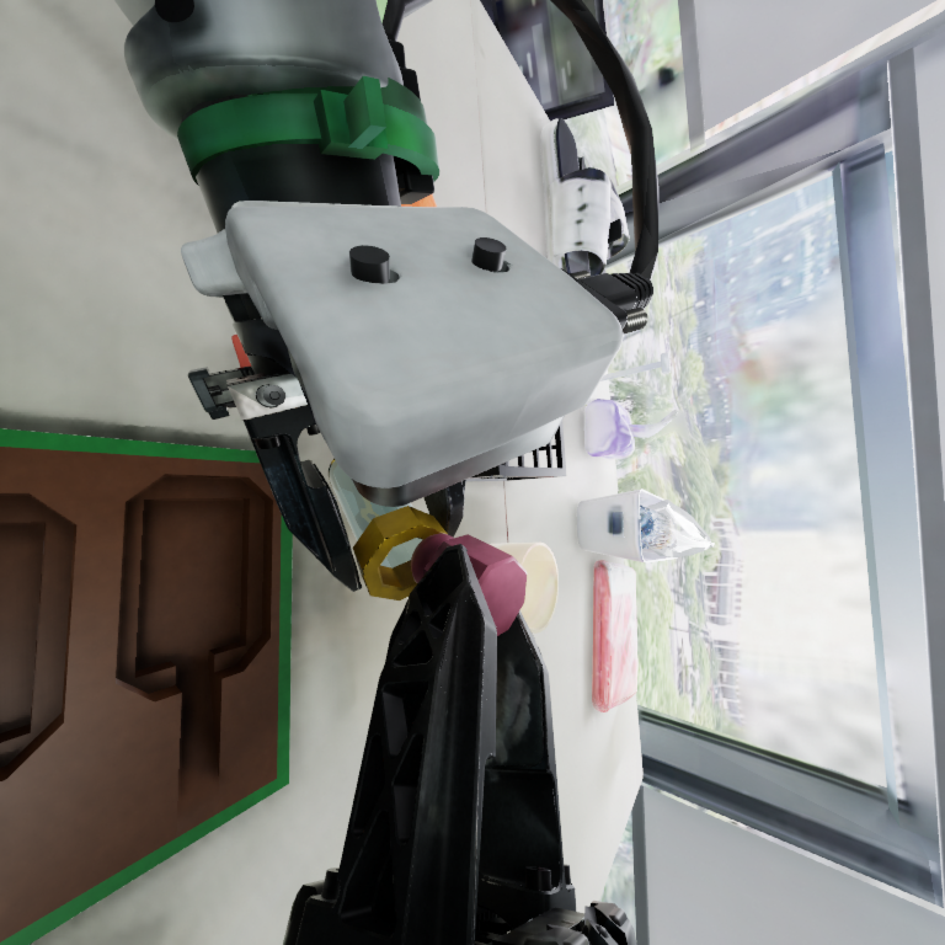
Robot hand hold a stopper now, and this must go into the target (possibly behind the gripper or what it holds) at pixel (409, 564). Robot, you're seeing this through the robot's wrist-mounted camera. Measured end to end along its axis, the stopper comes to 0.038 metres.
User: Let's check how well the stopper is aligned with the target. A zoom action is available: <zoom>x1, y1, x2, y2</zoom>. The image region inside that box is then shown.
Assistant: <zoom>360, 460, 570, 670</zoom>
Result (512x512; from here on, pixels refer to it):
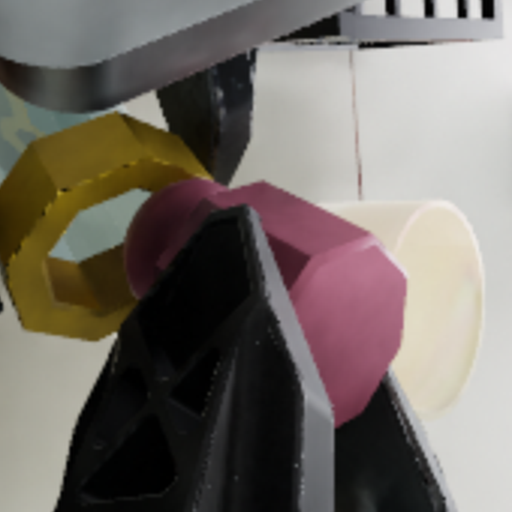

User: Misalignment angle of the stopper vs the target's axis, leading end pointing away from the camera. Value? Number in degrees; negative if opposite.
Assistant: +8

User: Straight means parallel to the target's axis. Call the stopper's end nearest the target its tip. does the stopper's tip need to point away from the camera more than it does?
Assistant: no

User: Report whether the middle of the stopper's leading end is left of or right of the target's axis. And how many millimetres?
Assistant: 8 mm right

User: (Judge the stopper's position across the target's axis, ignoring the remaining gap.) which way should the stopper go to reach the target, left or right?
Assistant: left

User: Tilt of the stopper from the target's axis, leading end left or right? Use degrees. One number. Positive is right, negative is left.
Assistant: -15

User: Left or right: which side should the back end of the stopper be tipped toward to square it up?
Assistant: Left

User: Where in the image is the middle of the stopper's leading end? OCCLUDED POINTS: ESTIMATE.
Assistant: [171, 236]

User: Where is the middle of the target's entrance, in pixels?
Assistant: [120, 254]

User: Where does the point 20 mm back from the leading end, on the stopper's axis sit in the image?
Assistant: [252, 286]

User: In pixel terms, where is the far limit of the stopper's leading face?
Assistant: [197, 273]

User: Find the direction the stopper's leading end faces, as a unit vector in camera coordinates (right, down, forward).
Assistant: [-0.66, -0.19, 0.72]

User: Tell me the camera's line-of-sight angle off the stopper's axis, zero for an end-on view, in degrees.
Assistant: 43

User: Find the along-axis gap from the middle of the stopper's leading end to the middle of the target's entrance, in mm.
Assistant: 3

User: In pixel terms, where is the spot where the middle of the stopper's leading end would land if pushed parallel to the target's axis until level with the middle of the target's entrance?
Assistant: [163, 224]

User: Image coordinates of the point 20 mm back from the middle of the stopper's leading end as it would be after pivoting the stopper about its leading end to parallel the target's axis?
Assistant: [230, 323]
